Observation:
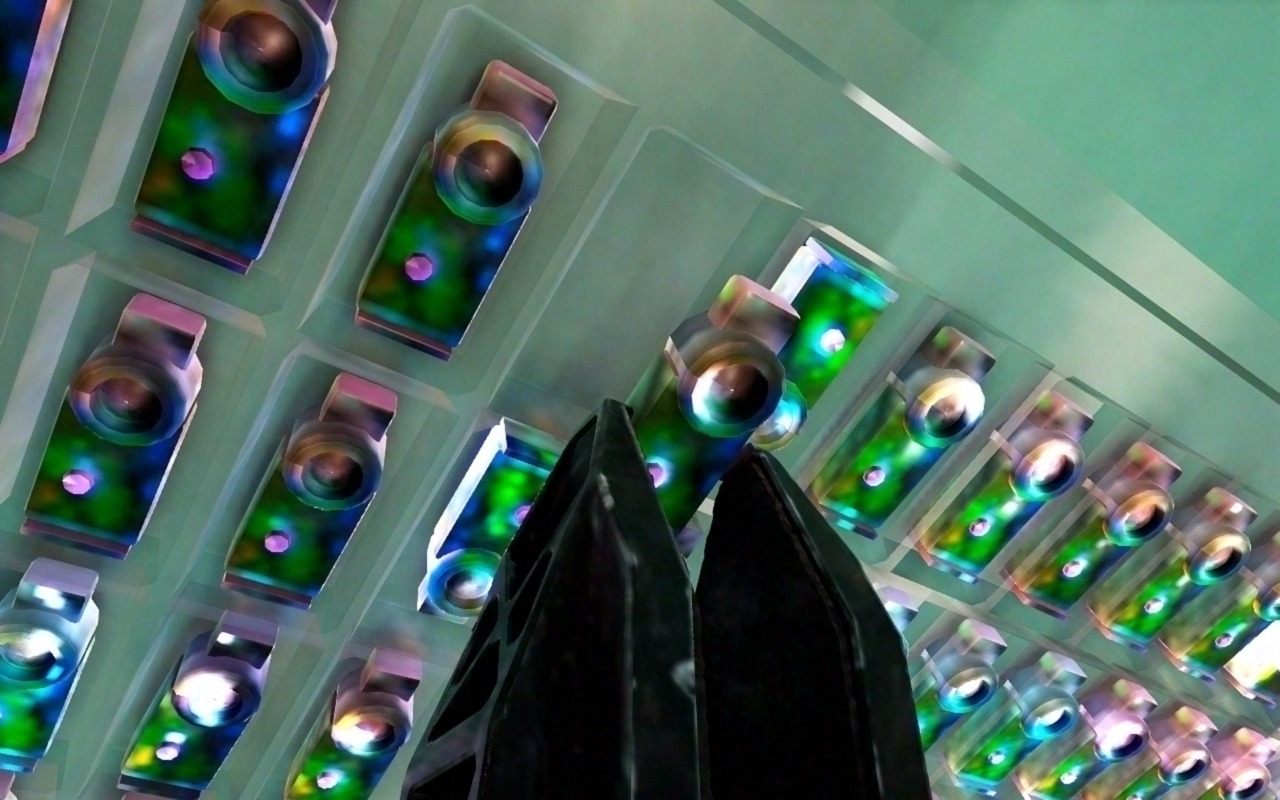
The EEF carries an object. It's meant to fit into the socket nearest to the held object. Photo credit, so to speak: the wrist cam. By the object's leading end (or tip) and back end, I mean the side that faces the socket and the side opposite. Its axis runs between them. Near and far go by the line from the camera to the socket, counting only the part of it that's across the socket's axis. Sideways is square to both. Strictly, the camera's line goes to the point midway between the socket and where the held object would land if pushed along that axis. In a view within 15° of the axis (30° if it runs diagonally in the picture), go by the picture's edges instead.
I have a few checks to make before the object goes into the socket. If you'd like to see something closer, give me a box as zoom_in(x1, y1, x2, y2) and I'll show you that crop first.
zoom_in(250, 0, 950, 700)
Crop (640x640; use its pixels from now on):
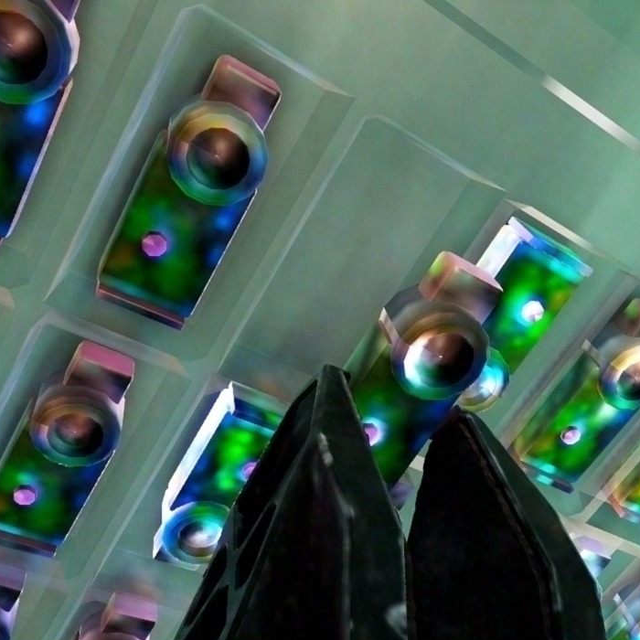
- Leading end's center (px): (395, 366)
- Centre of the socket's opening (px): (358, 284)
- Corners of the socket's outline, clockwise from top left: (372, 107), (508, 191), (346, 426), (215, 373)
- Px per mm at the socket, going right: 7.5
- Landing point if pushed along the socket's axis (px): (378, 330)
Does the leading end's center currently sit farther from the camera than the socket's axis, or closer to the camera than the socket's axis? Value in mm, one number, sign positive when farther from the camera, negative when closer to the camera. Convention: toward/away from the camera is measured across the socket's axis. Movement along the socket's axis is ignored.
8
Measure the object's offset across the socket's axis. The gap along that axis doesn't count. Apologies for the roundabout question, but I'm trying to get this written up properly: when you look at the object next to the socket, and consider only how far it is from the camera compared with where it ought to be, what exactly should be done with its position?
Move it closer to the camera
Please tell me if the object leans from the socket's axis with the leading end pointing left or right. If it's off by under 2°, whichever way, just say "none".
none
